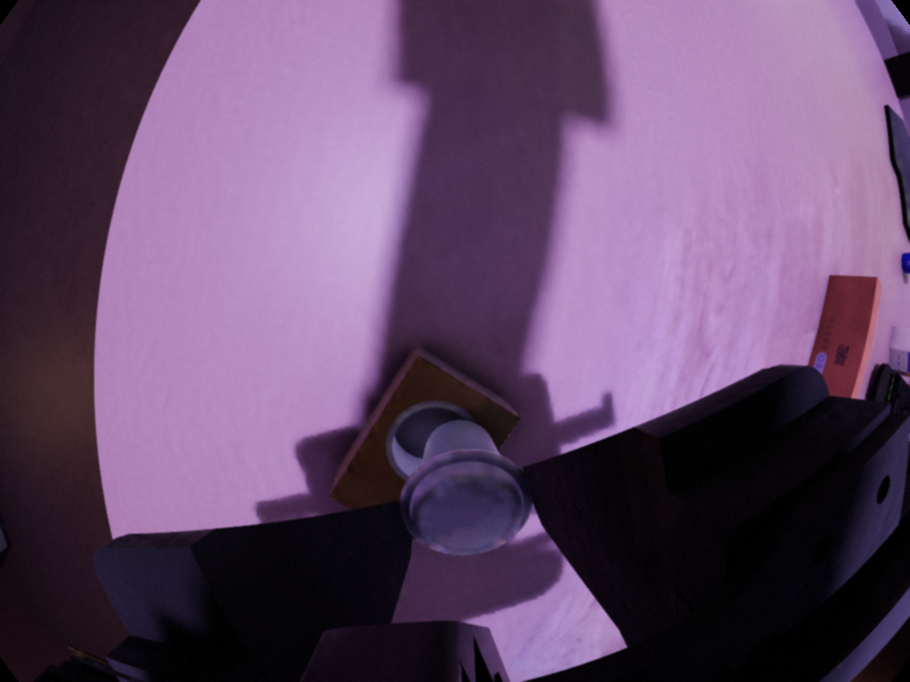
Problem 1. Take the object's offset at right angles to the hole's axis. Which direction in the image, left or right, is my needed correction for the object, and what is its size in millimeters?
Left, 8.7 mm
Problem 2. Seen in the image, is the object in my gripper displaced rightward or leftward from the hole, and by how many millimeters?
Rightward, 8.7 mm
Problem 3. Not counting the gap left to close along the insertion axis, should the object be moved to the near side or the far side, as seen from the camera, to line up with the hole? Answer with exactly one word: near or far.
near
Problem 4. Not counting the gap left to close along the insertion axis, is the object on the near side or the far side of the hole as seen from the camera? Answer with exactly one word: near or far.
far
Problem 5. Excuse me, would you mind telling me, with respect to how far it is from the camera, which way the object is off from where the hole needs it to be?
Too far from the camera
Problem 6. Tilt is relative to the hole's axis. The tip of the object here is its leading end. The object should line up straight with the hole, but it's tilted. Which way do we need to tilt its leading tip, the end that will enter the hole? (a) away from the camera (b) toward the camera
a
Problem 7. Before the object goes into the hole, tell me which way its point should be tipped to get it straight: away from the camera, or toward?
Away
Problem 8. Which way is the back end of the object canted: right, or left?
It's canted left.
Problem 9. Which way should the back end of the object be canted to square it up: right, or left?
It should be canted right.
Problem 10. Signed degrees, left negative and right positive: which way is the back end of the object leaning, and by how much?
-5.9°
